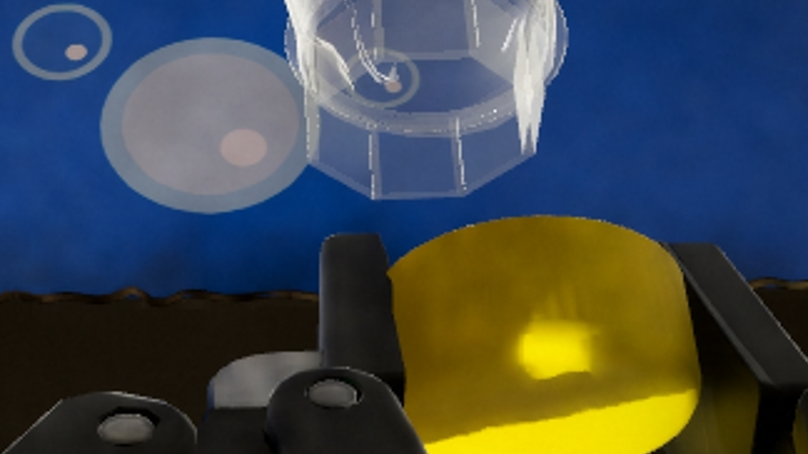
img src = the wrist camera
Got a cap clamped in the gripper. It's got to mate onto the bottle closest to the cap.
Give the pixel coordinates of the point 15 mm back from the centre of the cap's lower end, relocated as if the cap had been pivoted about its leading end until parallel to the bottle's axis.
[540, 414]
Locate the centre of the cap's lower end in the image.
[526, 298]
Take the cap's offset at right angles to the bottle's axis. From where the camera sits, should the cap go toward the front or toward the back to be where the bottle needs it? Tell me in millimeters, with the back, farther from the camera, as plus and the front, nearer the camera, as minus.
-4.3 mm
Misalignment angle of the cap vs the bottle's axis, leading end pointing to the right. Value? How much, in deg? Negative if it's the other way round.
0
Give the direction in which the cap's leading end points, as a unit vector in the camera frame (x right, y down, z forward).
[0.00, -0.85, 0.53]
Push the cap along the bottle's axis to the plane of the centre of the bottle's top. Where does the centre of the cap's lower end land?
[507, 142]
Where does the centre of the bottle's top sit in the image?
[423, 130]
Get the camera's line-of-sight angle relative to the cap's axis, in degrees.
59 degrees
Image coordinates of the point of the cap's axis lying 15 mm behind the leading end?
[540, 415]
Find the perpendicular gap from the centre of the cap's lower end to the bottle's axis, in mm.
10.9 mm
